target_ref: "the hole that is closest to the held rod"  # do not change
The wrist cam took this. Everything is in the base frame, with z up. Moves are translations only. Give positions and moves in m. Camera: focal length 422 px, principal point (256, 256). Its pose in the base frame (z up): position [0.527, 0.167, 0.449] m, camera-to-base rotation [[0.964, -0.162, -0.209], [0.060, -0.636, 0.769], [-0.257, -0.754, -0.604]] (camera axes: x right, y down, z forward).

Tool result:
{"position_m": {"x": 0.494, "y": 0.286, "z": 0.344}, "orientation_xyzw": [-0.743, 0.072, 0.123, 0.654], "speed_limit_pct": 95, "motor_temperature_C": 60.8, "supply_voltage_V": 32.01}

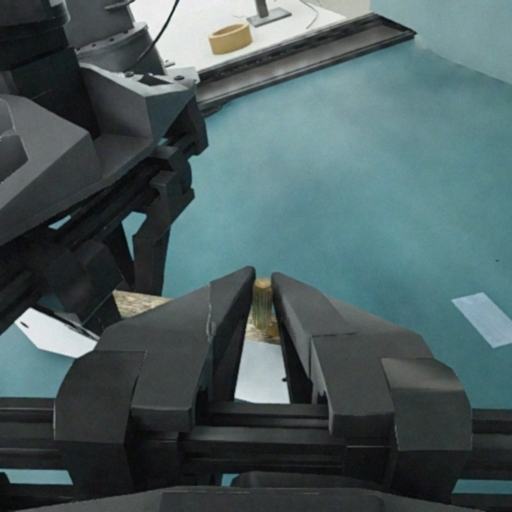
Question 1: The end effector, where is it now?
{"x": 0.494, "y": 0.286, "z": 0.344}
